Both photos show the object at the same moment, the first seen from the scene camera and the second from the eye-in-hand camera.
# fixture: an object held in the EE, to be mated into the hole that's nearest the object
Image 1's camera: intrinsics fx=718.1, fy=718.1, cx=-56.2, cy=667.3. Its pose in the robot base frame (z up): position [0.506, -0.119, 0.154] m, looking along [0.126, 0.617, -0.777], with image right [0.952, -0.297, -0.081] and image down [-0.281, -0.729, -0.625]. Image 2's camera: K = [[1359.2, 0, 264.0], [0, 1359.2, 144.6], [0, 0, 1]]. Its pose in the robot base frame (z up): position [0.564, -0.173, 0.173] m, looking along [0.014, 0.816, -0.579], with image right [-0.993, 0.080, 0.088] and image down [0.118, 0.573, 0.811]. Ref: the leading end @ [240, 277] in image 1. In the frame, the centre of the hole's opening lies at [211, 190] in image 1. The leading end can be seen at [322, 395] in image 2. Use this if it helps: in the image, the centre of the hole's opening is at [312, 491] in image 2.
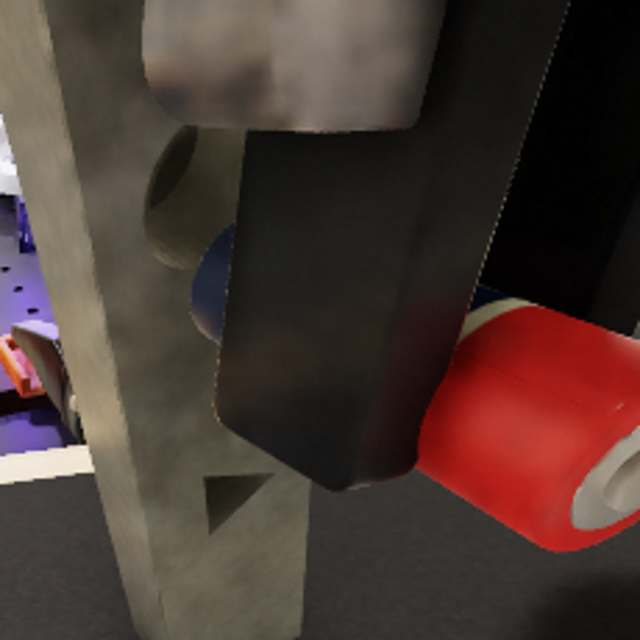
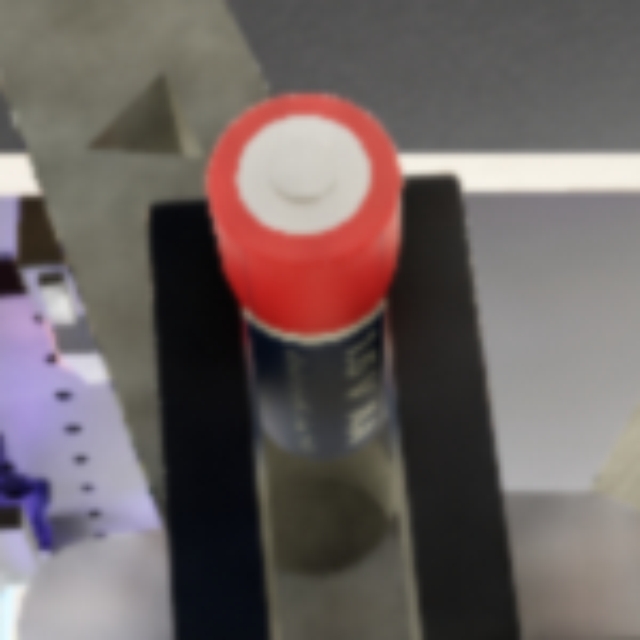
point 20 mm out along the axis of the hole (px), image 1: [308, 249]
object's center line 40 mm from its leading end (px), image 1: [523, 416]
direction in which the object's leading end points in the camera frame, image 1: [-0.28, -0.66, 0.70]
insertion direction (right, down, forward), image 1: [-0.30, -0.73, 0.62]
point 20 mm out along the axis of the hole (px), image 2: [302, 415]
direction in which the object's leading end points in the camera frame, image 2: [0.06, 0.48, 0.87]
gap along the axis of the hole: 12.6 mm
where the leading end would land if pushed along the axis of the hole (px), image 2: [327, 443]
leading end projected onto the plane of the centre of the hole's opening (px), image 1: [187, 239]
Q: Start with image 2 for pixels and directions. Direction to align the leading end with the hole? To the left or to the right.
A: left
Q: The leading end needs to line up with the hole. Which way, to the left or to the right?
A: left
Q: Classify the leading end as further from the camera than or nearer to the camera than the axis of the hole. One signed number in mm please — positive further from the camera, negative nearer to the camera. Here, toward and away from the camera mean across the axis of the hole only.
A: 5.2
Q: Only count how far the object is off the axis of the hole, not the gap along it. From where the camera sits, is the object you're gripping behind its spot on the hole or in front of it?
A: Behind
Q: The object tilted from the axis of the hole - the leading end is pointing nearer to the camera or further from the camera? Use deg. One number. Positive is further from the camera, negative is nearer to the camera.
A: 6
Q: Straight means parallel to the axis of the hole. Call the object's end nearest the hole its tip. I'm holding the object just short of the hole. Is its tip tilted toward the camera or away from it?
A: Away from the camera.
